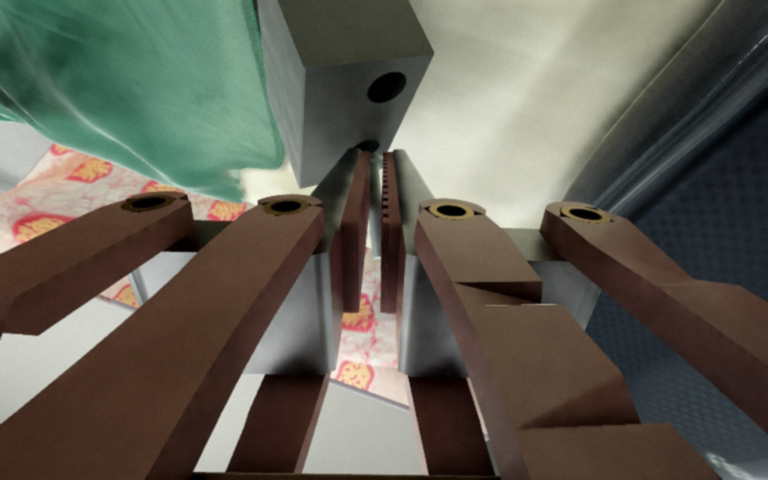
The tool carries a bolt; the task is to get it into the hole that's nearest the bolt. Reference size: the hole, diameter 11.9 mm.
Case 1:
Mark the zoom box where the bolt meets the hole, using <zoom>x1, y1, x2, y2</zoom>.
<zoom>300, 100, 470, 270</zoom>
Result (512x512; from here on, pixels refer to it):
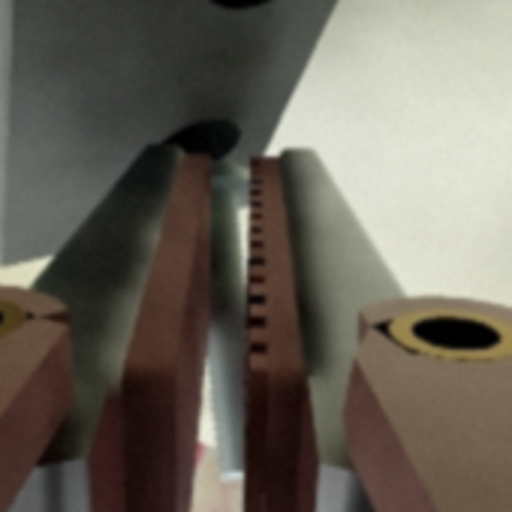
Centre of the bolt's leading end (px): (209, 171)
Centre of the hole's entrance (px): (195, 148)
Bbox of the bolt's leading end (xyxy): [168, 150, 250, 189]
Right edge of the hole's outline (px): (240, 129)
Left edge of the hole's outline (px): (151, 167)
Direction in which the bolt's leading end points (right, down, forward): [-0.12, -0.97, 0.20]
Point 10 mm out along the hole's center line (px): (224, 219)
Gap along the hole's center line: 5 mm
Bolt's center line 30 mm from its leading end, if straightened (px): (302, 397)
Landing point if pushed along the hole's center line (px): (196, 138)
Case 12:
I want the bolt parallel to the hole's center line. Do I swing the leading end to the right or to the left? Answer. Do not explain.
Left
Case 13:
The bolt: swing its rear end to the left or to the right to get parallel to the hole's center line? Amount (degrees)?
Right, 15°
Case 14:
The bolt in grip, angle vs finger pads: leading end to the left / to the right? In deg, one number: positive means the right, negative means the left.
-8
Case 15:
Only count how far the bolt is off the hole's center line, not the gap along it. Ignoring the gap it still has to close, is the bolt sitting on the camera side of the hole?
Yes
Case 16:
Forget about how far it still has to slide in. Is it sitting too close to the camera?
Yes
